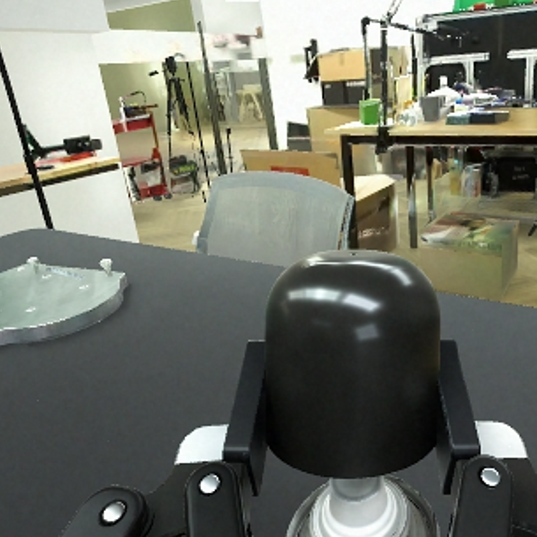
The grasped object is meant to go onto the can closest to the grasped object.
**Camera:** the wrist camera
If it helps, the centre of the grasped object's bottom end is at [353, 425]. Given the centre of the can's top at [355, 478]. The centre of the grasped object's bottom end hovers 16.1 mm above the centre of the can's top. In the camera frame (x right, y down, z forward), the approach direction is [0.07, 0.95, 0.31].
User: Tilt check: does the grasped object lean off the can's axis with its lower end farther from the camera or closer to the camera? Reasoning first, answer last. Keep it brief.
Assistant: If it were straight, the grasped object would be seen about 49° from end-on
It's seen about 62° from end-on
Its tail end leans 62 - 49 = 13° farther from the camera, so its lower end points closer to the camera
So: Closer
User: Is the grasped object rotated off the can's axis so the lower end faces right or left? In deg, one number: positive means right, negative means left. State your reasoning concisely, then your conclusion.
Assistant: Lower end at [353, 425]
50 mm back along its center line: [353, 264]
If it were straight, that would be at [337, 276]
The difference has a component of 17.7 px right
At about 3.51 px/mm, that's 17.7 / 3.51 = 5.0 mm
Its tail end leans asin(5.0 / 50) = 6° that way, so its lower end points left
So: -6
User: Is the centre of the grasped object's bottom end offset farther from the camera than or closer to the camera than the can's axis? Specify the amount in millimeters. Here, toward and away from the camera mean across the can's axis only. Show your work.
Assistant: Lower end at [353, 425], can at [355, 478]
Gap along the axis ≈ 16.1 mm
Pushed straight on, it lands at [357, 466]
Its miss has a component of 11.8 px farther from the camera
Scale that way ≈ 2.6 px/mm
Offset = 11.8 / 2.6 = 4.5 mm
So: 4.5 mm farther
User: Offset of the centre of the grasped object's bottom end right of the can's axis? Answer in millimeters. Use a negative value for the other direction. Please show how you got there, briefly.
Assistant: Lower end at [353, 425], can at [355, 478]
Gap along the axis ≈ 16.1 mm
Pushed straight on, it lands at [357, 466]
Its miss has a component of 2.8 px right
Scale that way ≈ 3.21 px/mm
Offset = 2.8 / 3.21 = 0.9 mm
So: +0.9
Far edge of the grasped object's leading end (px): [347, 387]
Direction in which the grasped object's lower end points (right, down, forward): [-0.01, 1.00, 0.09]
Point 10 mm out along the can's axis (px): [353, 452]
